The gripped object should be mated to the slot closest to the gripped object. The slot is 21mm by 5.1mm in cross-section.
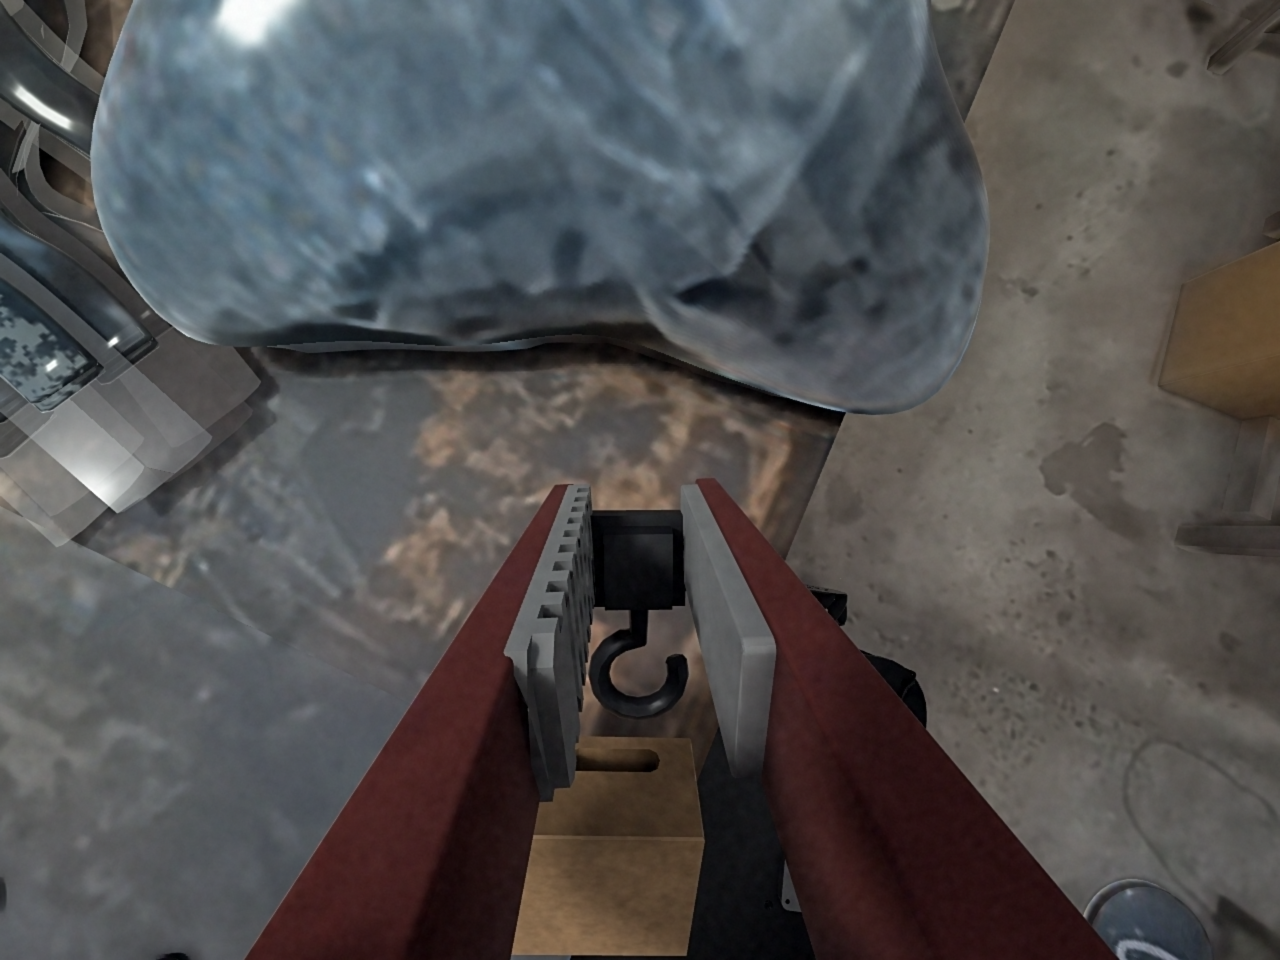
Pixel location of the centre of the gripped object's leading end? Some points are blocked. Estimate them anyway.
x=638, y=717

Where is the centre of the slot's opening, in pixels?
x=613, y=759

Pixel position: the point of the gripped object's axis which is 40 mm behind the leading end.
x=637, y=530

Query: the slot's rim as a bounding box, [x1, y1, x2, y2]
[567, 748, 659, 772]

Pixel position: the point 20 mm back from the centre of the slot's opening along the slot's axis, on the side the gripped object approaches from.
x=615, y=694

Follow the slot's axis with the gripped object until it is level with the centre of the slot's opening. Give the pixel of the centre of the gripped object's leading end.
x=635, y=774

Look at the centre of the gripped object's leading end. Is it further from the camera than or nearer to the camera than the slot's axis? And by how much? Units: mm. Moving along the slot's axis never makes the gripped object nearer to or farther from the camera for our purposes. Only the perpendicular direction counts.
Nearer, 2.9 mm

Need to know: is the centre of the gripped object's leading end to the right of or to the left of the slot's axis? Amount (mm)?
Right, 5.0 mm

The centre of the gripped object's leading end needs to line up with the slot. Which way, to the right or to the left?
Left

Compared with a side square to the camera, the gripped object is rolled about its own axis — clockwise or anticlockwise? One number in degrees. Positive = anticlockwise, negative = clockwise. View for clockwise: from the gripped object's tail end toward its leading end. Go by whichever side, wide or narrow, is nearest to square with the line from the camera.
1

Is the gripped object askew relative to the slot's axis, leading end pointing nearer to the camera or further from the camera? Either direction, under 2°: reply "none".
Nearer

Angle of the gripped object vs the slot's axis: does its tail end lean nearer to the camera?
No

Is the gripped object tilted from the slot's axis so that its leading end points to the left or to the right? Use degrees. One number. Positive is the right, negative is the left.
2

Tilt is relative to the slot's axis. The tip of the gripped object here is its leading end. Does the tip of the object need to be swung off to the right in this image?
No.
